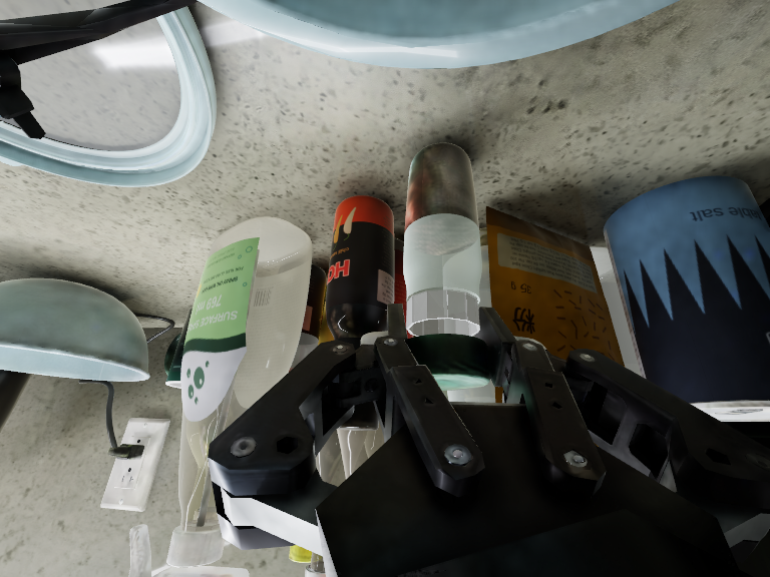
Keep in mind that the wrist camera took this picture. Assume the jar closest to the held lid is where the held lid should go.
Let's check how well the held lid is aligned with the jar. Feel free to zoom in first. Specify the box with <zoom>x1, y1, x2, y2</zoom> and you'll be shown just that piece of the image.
<zoom>370, 290, 500, 420</zoom>
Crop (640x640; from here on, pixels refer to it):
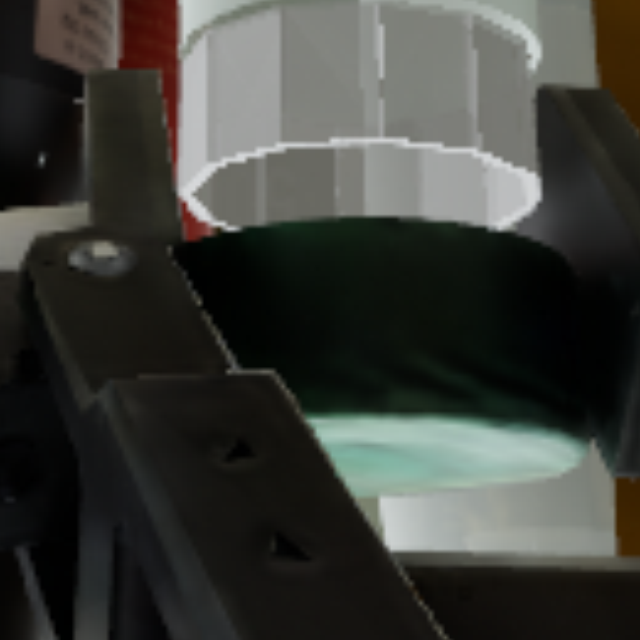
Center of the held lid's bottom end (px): (353, 279)
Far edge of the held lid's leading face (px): (355, 334)
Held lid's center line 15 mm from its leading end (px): (361, 437)
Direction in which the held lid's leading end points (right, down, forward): [0.02, -0.90, 0.43]
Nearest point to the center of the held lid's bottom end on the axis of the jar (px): (361, 288)
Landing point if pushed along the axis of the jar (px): (351, 188)
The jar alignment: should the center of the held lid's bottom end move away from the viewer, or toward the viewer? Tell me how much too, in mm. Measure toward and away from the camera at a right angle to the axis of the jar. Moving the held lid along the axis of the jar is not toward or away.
Away, 3 mm
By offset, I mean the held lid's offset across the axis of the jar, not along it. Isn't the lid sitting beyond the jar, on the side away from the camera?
No
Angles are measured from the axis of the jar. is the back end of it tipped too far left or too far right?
right
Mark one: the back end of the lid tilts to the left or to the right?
right
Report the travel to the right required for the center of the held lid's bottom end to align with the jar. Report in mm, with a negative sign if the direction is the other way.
1
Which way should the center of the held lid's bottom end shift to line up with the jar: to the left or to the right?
Right
